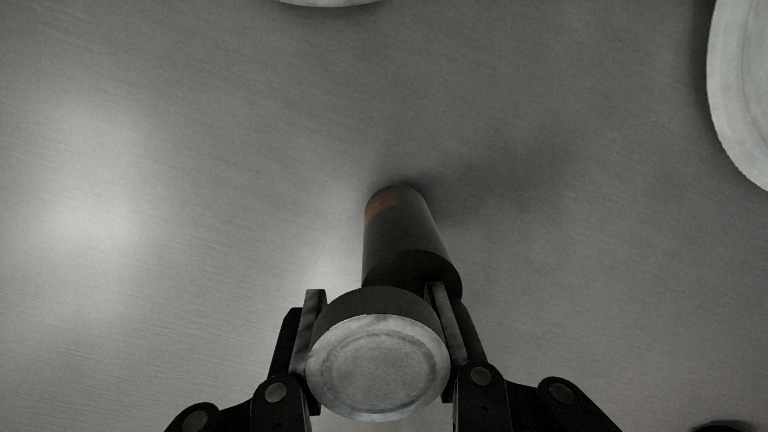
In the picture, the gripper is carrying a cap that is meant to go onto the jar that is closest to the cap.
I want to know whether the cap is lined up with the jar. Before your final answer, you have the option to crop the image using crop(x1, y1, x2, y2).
crop(220, 120, 520, 420)
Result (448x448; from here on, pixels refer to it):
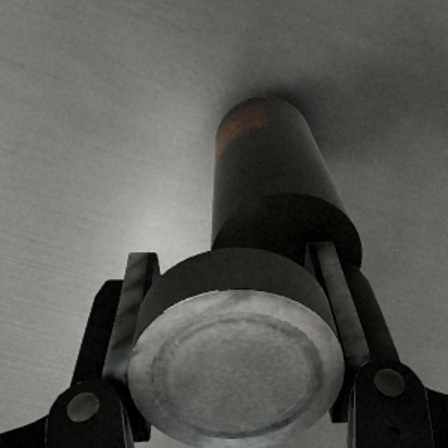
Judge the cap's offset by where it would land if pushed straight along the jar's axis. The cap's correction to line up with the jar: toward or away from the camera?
Away
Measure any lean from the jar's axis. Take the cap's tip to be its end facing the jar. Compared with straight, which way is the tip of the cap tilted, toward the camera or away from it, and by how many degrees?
Toward the camera, 2.5°
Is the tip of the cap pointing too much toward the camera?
Yes
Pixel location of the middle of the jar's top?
(286, 261)
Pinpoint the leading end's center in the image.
(235, 327)
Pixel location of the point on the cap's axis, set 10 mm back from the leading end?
(236, 366)
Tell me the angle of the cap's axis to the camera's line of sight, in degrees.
44.2
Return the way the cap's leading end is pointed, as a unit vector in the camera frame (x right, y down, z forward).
[-0.05, -0.41, 0.91]
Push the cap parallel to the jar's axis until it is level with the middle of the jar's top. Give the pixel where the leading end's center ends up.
(232, 253)
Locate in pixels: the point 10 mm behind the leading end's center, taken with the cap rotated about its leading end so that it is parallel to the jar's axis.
(236, 365)
